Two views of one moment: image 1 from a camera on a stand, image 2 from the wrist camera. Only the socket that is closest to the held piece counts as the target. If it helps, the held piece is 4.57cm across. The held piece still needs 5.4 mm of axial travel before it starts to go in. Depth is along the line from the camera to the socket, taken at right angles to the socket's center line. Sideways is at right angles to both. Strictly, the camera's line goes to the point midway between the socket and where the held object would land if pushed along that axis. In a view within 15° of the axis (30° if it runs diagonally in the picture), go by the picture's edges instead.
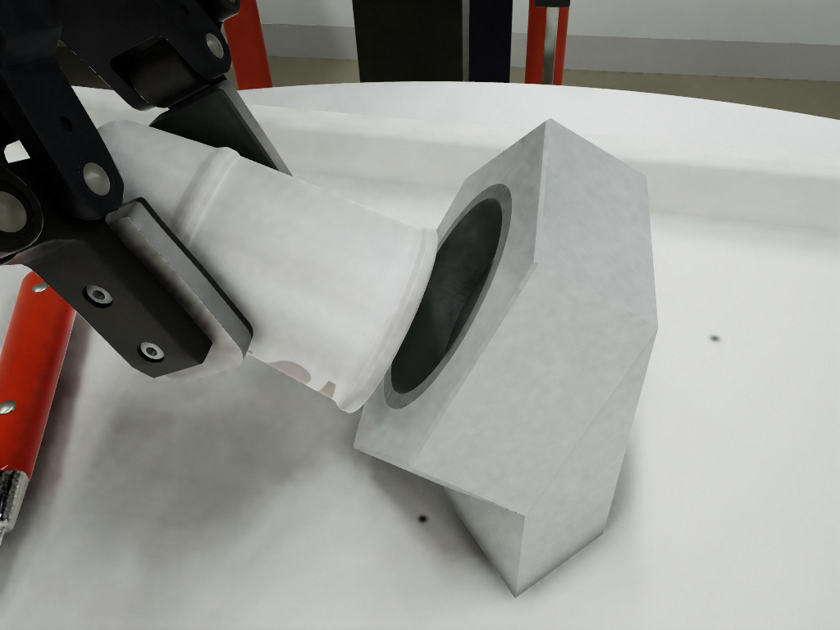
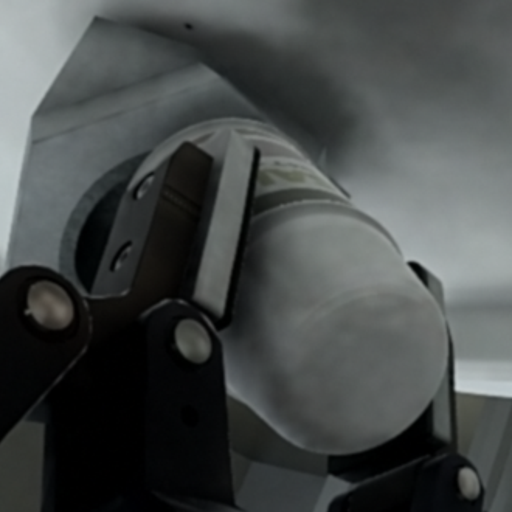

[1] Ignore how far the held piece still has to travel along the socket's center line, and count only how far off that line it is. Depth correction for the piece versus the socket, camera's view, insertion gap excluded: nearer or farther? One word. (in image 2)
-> farther

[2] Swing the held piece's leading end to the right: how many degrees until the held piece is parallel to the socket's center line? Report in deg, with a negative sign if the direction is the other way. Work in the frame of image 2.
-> 2.9

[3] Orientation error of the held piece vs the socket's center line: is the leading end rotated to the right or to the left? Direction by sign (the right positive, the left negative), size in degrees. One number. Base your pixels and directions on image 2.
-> -2.9
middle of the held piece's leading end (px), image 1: [391, 320]
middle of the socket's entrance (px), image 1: [442, 294]
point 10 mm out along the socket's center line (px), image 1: [401, 274]
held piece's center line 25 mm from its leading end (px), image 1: [290, 272]
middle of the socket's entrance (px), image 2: [178, 262]
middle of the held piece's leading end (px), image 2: [224, 222]
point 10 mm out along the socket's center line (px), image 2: [187, 279]
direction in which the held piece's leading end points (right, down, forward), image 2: [-0.27, -0.14, 0.95]
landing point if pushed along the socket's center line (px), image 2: [219, 214]
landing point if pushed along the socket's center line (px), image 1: [411, 330]

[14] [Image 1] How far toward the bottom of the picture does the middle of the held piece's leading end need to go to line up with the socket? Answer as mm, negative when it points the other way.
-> -10.1

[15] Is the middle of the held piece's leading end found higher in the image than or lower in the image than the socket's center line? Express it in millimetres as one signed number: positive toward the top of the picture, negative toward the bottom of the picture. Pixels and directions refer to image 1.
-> -10.1
